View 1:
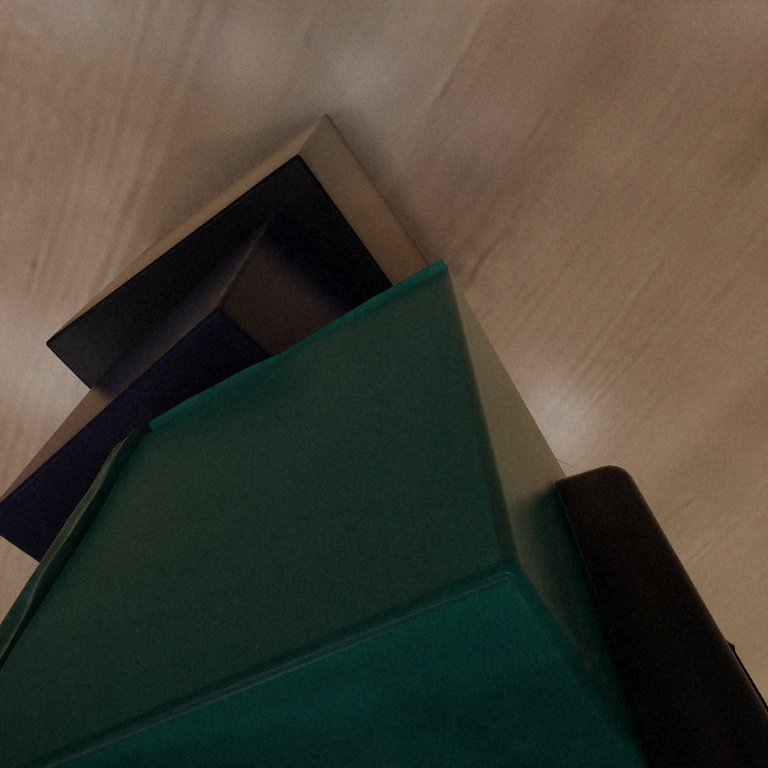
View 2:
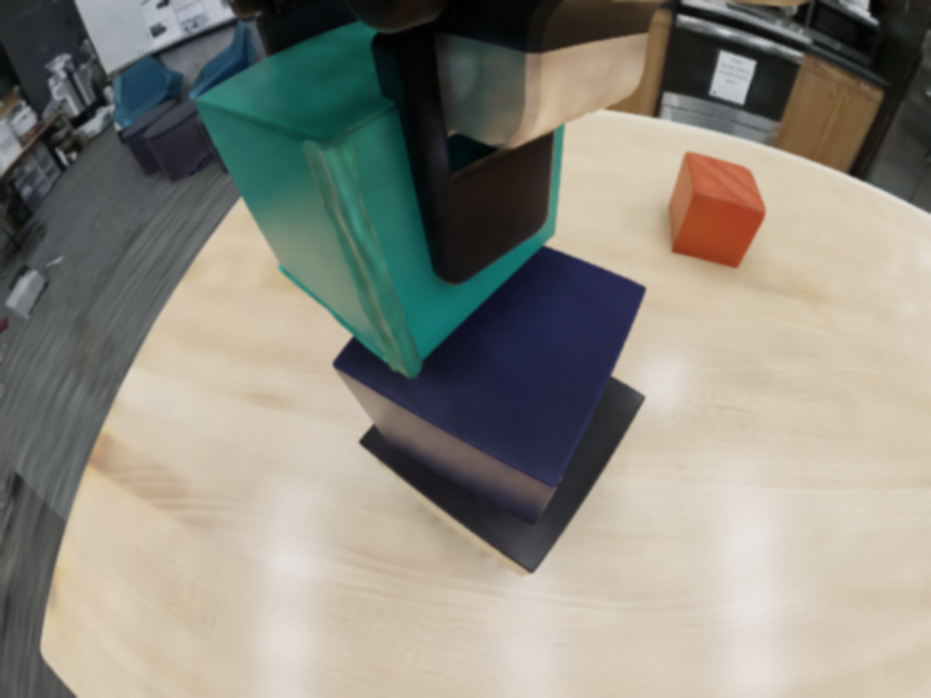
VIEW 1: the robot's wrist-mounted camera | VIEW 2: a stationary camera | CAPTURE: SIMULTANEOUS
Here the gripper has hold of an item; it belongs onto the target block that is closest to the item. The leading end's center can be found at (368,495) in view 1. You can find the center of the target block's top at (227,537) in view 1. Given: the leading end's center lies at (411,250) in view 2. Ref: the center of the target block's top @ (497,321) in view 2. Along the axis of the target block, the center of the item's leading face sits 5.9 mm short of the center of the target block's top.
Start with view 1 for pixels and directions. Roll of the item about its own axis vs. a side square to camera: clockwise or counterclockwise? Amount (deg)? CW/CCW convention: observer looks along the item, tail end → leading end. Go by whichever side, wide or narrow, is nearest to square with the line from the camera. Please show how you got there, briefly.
Across its leading end, its midline runs from (223,564) to (533,416)
Square to the camera, that would run from (187,486) to (547,504)
So it's rolled about 34° counterclockwise
So: Counterclockwise, 34°
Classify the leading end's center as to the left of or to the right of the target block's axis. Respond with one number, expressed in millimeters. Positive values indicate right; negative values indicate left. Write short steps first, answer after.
Leading end at (368,495), target block at (227,537)
Gap along the axis ≈ 5.9 mm
Pushed straight on, it lands at (369,467)
Its miss has a component of 125.9 px right
Scale that way ≈ 7.3 px/mm
Offset = 125.9 / 7.3 = 17.2 mm
So: 17.2
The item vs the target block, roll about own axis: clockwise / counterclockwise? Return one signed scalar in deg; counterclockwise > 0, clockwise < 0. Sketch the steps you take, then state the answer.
Across its leading end, its midline runs from (223,564) to (533,416)
Matched to the target block, that would run from (243,582) to (515,392)
So it's rolled about 10° clockwise
So: -10
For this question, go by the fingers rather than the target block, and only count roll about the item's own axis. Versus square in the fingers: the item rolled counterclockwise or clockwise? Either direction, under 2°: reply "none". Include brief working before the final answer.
Across its leading end, its midline runs from (223,564) to (533,416)
Square in the fingers, that would run from (207,543) to (544,442)
So it's rolled about 10° counterclockwise
So: Counterclockwise
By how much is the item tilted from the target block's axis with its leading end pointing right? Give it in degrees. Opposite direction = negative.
0
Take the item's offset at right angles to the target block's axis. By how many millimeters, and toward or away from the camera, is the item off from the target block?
16.1 mm toward the camera.
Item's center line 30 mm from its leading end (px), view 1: (357,709)
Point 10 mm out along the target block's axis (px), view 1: (211,589)
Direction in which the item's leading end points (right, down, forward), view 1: [0.01, -0.47, 0.88]
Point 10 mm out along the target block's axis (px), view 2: (496,288)
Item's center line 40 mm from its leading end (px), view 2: (368,75)
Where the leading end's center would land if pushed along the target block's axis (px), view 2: (415,268)
